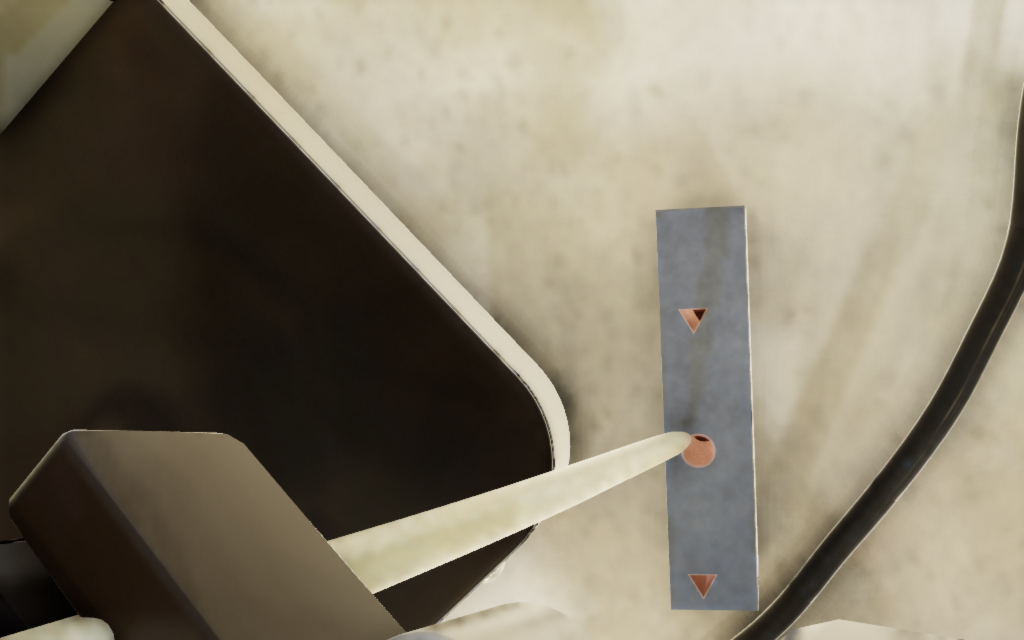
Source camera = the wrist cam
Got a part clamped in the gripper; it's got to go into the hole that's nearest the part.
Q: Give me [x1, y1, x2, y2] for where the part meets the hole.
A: [630, 350, 740, 460]
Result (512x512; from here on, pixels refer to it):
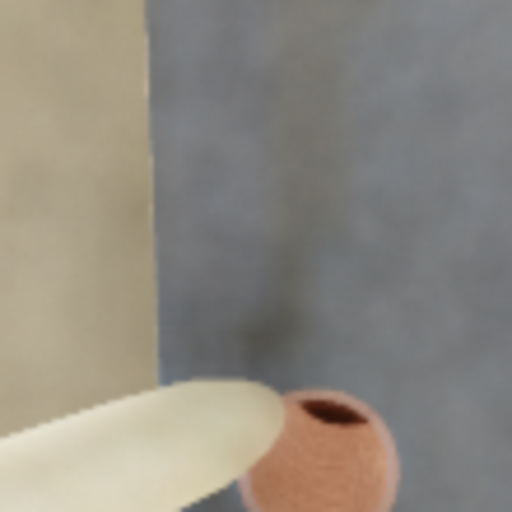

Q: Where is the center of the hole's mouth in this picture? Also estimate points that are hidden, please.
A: [317, 468]

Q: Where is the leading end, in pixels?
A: [261, 412]

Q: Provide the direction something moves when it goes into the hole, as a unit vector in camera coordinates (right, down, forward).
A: [0.20, -0.06, 0.98]

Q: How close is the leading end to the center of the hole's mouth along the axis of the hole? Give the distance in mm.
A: Can't tell exactly when looking along the axis: roughly 0 to 14 mm. A side view would help.

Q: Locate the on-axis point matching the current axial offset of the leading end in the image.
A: [316, 471]

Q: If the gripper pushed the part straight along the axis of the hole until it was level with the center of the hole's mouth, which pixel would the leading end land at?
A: [262, 409]

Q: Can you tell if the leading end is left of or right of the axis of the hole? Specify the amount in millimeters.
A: Left, 2.7 mm

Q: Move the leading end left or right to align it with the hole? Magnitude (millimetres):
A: Right, 2.7 mm

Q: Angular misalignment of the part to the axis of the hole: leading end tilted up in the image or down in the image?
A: Down

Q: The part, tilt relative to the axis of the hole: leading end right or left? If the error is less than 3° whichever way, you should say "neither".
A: Right

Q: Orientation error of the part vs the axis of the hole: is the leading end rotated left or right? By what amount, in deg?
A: Right, 8°

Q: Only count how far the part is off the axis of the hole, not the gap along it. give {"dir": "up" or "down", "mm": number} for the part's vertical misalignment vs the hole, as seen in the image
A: {"dir": "up", "mm": 2.9}

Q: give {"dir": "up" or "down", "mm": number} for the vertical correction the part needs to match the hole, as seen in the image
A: {"dir": "down", "mm": 2.9}
